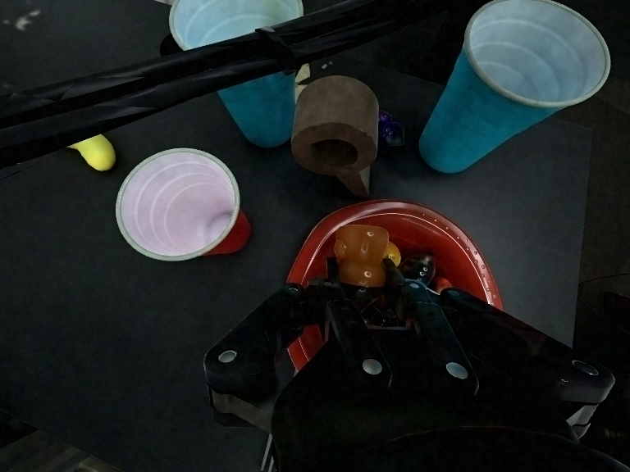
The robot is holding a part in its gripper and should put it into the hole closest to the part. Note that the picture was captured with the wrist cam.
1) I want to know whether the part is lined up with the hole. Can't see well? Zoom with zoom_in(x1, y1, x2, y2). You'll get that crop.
zoom_in(200, 70, 460, 330)
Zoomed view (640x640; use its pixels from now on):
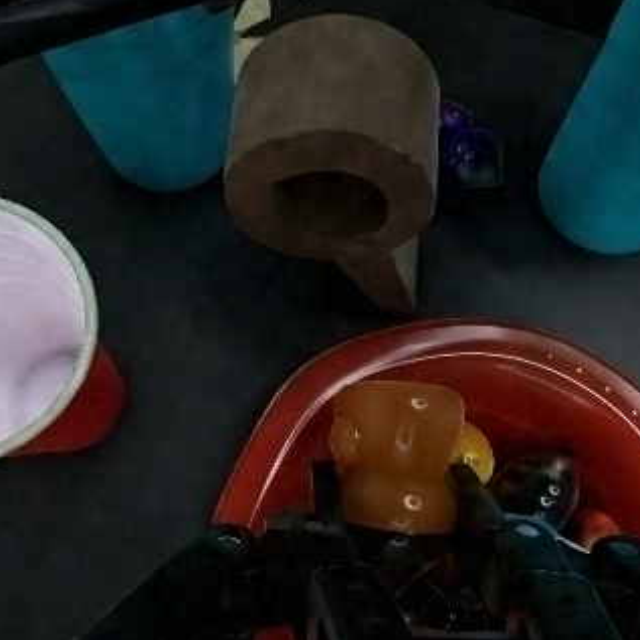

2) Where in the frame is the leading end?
(397, 383)

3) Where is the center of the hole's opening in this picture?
(326, 208)

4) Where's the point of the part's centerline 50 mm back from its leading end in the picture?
(387, 557)

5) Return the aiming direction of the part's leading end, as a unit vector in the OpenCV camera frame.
[0.06, -1.00, 0.03]

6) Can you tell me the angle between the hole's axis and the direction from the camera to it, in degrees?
56°

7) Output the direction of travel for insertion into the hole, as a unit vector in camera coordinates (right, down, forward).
[0.09, -0.97, 0.24]

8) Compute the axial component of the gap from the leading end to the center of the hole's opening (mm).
58 mm

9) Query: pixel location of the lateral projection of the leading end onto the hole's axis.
(312, 379)

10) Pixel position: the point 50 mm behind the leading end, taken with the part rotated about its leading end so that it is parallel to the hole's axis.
(389, 561)

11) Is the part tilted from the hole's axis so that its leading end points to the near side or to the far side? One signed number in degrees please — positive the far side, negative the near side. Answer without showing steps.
-12

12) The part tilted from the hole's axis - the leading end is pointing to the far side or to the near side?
near side

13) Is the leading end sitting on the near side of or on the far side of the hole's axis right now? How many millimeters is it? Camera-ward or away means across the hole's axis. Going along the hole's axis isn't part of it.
near side, 1 mm
